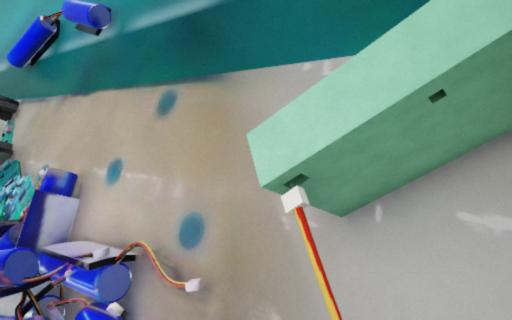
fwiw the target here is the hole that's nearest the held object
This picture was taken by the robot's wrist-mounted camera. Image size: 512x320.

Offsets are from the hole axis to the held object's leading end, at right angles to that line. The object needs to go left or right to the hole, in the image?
Right
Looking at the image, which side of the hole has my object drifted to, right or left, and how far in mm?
Left, 1.9 mm
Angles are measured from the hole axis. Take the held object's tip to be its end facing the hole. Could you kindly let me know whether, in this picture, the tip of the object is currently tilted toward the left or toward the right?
The tip is tilted toward the right.
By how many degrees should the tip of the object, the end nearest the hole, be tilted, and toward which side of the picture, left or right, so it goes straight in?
2° to the left
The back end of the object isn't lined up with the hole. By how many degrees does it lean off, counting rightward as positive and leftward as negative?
-2°
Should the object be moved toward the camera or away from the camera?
away from the camera
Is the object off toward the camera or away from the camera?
toward the camera
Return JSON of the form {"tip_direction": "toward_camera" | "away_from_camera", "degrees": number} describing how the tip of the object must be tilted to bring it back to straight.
{"tip_direction": "toward_camera", "degrees": 7}
